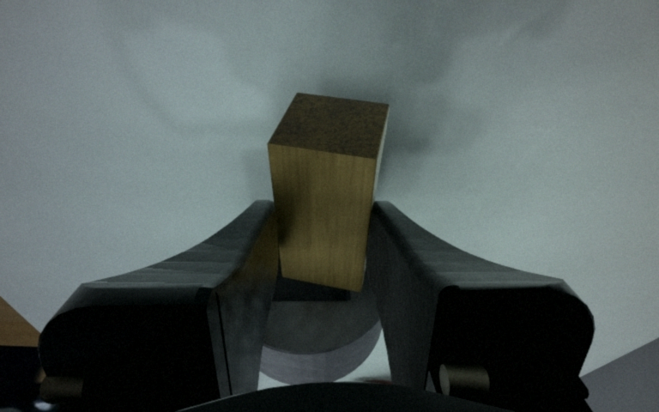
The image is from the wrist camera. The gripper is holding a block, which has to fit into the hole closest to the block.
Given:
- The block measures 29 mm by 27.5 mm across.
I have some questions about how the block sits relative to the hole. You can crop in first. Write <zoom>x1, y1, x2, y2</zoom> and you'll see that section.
<zoom>180, 50, 490, 360</zoom>
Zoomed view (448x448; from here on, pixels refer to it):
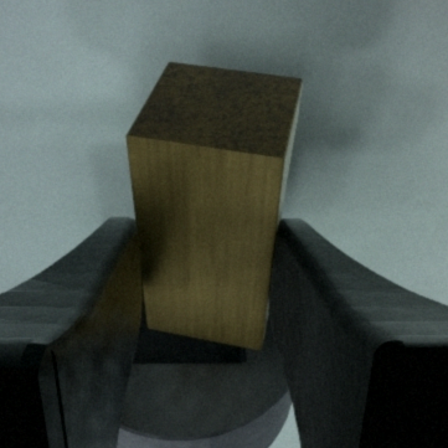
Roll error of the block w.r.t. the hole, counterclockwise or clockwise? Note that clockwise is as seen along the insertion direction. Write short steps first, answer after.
Across its leading end, its midline runs from (162, 286) to (270, 306)
Matched to the hole, that would run from (160, 296) to (270, 295)
So it's rolled about 14° clockwise
=> Clockwise
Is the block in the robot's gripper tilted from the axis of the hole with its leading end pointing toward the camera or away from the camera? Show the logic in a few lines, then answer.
If it were straight, the block would be seen about 32° from end-on
It's seen about 39° from end-on
Its tail end leans 39 - 32 = 7° away from the camera, so its leading end points toward the camera
=> Toward
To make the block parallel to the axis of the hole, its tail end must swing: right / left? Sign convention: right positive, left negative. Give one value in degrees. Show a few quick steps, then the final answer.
Leading end at (215, 296)
50 mm back along its center line: (219, 140)
If it were straight, that would be at (221, 158)
The difference has a component of 1.7 px left
At about 5.03 px/mm, that's 1.7 / 5.03 = 0.3 mm
Its tail end leans asin(0.3 / 50) = 0° that way
=> 0
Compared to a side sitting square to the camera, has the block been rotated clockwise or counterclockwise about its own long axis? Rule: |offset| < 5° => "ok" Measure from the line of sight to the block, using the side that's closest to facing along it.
Clockwise
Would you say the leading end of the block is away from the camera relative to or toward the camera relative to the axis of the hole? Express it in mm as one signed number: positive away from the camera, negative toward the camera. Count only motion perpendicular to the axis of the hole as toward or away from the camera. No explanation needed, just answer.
2.5
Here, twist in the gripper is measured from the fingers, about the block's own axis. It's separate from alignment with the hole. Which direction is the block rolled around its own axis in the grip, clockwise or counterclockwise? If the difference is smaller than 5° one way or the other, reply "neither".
Clockwise
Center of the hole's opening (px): (183, 310)
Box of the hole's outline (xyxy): [116, 262, 246, 364]
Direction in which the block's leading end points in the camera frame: [-0.01, 0.72, 0.70]
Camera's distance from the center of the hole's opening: 15.4 cm
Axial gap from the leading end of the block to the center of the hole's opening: 2.7 mm
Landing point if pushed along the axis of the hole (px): (215, 301)
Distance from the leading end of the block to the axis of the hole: 8.9 mm
